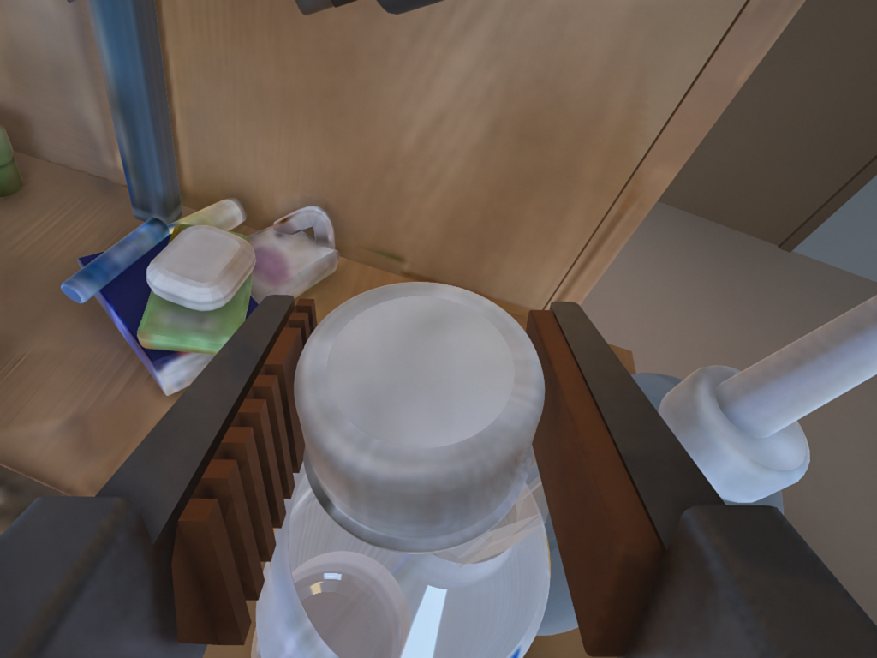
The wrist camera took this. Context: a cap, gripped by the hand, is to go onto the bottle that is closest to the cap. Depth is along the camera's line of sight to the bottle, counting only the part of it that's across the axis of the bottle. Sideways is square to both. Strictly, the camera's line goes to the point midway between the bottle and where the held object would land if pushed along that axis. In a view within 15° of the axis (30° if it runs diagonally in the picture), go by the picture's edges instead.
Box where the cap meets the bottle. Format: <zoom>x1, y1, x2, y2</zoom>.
<zoom>200, 138, 720, 658</zoom>
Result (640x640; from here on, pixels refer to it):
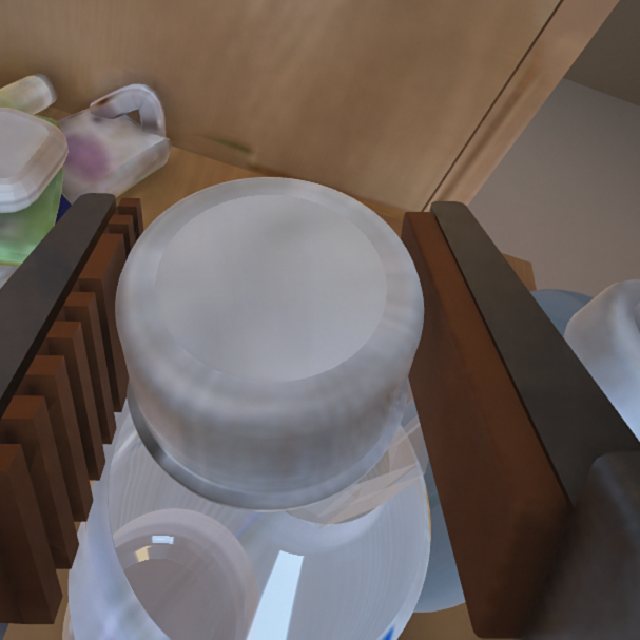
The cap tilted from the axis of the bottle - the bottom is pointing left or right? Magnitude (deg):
12 degrees right
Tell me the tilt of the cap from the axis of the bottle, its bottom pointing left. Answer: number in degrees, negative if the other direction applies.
-12
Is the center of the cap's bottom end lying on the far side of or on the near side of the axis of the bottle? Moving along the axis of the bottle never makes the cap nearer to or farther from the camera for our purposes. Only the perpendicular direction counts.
Near side
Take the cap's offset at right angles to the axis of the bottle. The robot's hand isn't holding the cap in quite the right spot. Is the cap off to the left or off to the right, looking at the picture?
It's off to the left.
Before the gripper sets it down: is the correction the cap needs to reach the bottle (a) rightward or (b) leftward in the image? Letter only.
a
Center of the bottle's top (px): (351, 394)
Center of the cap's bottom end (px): (268, 368)
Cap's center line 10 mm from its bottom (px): (270, 319)
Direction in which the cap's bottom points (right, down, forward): [-0.05, 0.65, 0.76]
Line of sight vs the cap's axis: 28 degrees
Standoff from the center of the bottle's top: 6 mm
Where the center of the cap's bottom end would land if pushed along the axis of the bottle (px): (255, 392)
